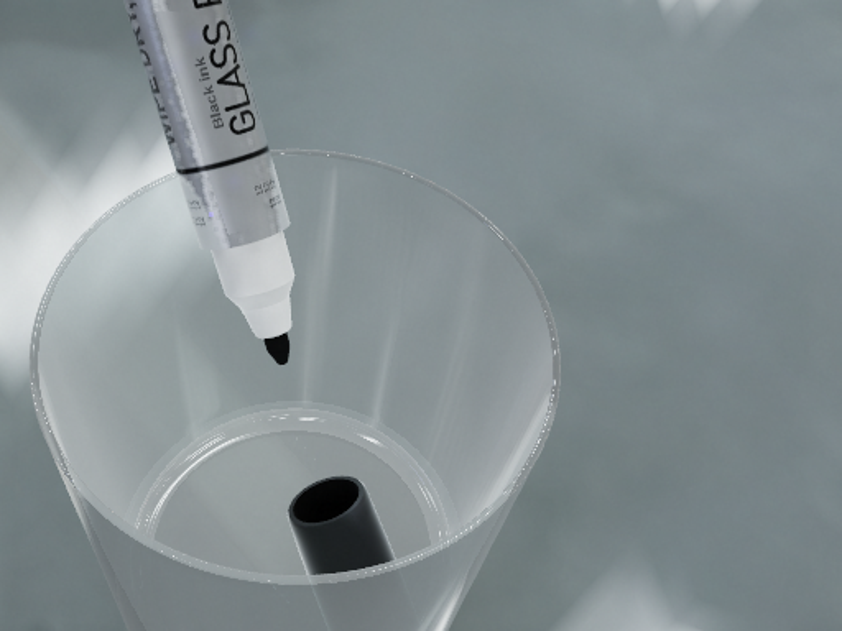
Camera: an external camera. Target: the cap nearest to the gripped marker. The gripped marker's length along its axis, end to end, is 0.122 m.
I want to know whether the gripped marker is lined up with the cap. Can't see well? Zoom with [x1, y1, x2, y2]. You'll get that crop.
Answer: [90, 190, 530, 630]
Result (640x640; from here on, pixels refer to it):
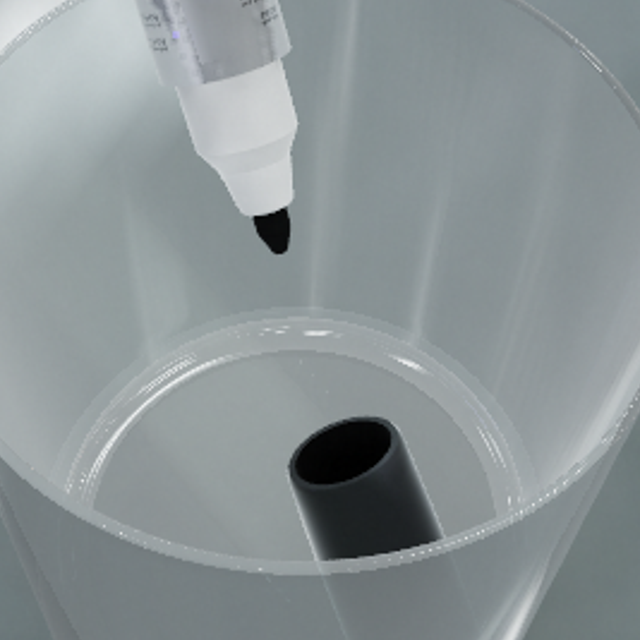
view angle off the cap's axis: 57.4°
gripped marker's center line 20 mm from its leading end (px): [235, 98]
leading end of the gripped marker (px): [281, 253]

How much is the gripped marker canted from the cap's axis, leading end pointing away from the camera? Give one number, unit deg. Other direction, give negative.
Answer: -5.6

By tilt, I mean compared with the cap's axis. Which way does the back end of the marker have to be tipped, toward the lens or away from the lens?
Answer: Toward the lens

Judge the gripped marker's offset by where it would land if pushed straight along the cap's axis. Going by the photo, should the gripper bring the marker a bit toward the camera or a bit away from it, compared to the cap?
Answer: A bit away from the camera, 2.9 mm.
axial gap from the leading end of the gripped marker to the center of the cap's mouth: 31.5 mm

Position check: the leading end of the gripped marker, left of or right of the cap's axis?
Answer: right
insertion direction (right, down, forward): [0.27, 0.87, 0.41]
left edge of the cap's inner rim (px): [295, 471]
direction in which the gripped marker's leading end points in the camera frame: [0.22, 0.92, 0.31]
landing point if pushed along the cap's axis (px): [359, 457]

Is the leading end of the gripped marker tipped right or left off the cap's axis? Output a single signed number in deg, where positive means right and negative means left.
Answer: -4.2

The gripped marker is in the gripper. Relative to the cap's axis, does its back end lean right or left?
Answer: right
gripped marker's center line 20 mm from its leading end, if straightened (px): [225, 106]
